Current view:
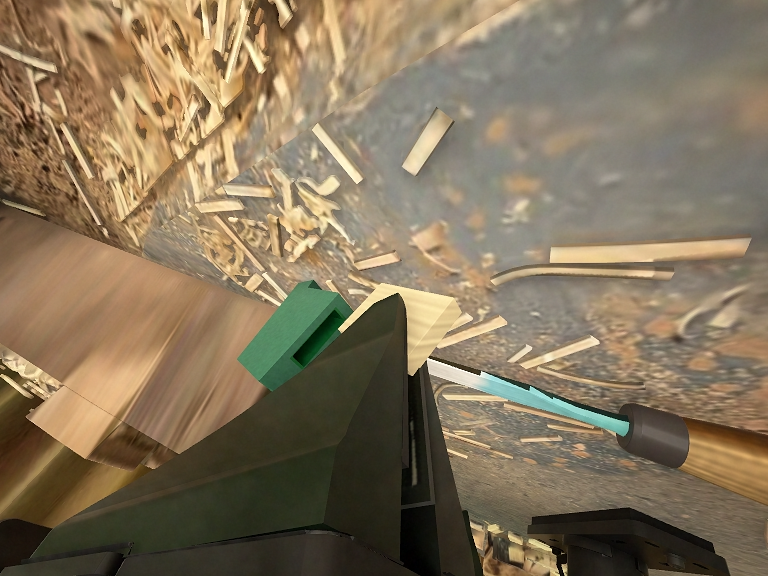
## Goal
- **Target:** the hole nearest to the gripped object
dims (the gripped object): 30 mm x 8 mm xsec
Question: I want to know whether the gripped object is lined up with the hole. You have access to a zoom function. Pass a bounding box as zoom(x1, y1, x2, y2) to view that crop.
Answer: zoom(220, 220, 450, 450)
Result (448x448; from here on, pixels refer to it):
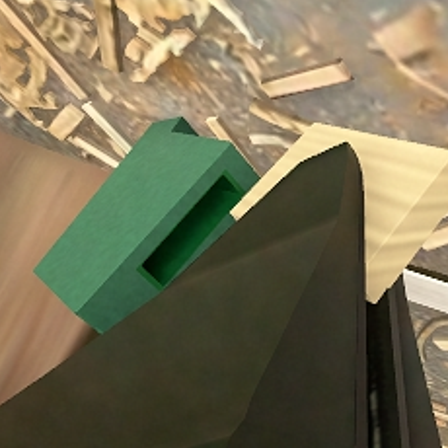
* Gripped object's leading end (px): (282, 176)
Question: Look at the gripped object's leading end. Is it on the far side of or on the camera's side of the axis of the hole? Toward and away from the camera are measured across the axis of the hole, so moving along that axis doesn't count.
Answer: Far side
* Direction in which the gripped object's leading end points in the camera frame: [-0.59, -0.13, 0.79]
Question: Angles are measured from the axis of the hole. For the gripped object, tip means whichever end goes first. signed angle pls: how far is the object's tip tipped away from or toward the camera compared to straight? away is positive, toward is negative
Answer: +2°
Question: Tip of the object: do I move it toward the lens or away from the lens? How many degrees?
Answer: Toward the lens, 2°
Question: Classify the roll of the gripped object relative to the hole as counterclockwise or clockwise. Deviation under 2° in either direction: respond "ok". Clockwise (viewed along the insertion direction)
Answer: ok
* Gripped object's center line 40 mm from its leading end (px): (401, 220)
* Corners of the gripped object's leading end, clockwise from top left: (314, 121), (330, 144), (248, 234), (228, 212)
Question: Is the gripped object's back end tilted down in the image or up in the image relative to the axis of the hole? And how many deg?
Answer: Down, 4°
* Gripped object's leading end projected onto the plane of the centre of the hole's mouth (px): (231, 165)
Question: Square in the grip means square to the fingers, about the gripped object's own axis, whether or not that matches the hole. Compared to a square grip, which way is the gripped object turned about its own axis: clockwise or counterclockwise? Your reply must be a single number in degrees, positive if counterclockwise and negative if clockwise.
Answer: 0
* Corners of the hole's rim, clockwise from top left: (223, 173), (241, 195), (163, 286), (140, 265)
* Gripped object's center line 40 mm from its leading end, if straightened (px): (412, 205)
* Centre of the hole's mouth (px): (194, 228)
